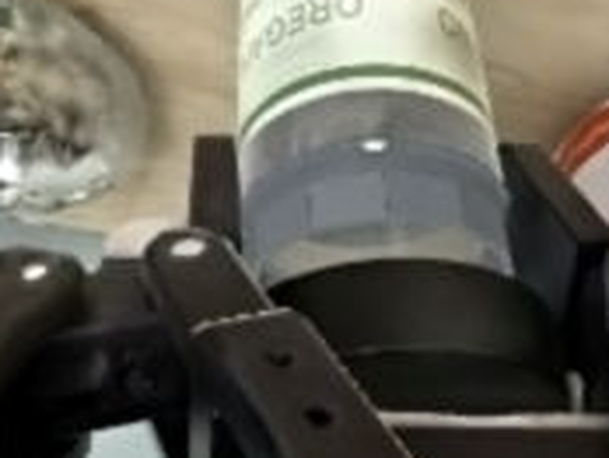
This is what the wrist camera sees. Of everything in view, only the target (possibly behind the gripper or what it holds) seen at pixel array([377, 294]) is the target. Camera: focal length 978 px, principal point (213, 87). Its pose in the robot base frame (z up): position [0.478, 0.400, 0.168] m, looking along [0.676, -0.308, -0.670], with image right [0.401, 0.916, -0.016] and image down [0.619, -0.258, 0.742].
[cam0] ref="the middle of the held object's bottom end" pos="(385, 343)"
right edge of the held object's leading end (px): (555, 329)
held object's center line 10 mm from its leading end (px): (393, 406)
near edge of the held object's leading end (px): (375, 257)
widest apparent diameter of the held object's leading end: 333 px
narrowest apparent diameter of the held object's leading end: 154 px
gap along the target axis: 10.6 mm
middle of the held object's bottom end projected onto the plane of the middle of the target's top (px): (378, 283)
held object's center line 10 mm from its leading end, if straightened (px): (392, 406)

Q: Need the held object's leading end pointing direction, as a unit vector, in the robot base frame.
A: [-0.01, -0.01, -1.00]

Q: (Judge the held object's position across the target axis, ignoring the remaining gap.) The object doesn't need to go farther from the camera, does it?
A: Yes, it does.

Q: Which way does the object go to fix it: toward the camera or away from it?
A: Away from the camera, 3.5 mm.

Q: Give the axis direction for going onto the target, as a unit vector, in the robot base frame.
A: [0.00, 0.00, -1.00]

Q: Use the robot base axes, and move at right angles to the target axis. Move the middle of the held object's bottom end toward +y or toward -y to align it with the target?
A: -y
